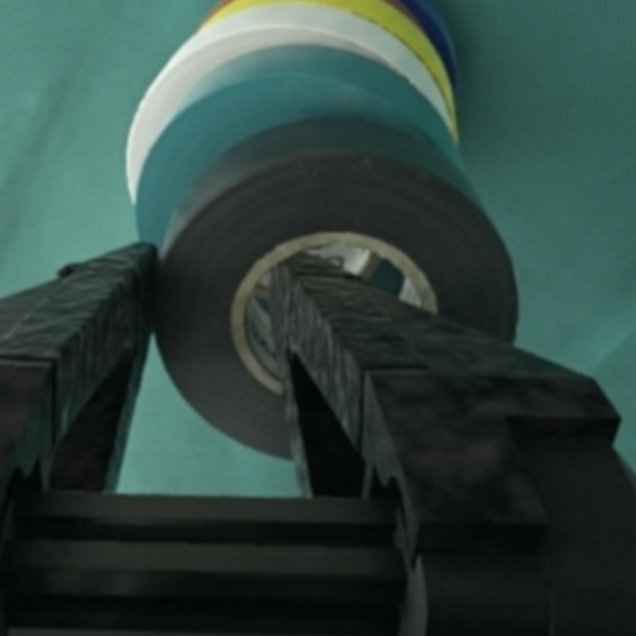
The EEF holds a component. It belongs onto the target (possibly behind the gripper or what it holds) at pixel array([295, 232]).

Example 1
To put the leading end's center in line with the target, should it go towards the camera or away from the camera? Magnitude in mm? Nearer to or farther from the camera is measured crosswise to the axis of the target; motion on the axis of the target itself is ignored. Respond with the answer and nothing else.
3.2 mm towards
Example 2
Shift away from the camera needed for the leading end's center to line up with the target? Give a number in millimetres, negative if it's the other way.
-3.2
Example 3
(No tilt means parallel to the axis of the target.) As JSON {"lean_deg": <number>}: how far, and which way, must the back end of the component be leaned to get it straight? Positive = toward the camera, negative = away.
{"lean_deg": -5}
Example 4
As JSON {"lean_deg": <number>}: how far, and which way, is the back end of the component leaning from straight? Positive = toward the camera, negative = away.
{"lean_deg": 5}
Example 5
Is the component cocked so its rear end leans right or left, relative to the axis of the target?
right
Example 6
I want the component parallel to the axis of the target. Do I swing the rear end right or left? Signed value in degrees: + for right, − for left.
-8
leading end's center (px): (326, 271)
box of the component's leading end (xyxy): [163, 116, 495, 405]
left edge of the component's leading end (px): (163, 249)
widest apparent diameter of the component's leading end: 332 px
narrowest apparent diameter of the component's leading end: 288 px
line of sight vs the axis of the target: 31 deg
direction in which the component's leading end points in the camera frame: [0.05, -0.39, 0.92]
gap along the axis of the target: 7.3 mm
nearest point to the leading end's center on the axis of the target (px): (290, 250)
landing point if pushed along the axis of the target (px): (329, 252)
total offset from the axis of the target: 8.6 mm
